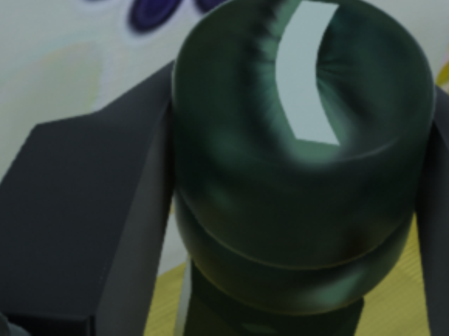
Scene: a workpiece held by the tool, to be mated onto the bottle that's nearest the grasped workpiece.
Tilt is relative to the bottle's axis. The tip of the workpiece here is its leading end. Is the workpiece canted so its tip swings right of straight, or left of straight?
Right
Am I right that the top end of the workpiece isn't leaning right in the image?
Yes
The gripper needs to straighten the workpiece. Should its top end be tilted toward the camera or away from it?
away
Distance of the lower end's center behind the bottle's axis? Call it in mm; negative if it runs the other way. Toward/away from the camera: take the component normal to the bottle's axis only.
-0.3
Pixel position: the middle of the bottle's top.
(275, 268)
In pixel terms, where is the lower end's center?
(290, 210)
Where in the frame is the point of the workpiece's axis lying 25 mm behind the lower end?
(302, 86)
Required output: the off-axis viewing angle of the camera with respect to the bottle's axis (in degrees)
43.6 deg
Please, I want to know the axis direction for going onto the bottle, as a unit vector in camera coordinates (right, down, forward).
[-0.16, 0.88, 0.45]
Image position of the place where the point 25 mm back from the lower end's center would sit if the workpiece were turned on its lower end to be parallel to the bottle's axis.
(328, 60)
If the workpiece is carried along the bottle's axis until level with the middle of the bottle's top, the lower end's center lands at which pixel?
(276, 270)
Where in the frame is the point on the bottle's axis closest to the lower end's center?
(290, 209)
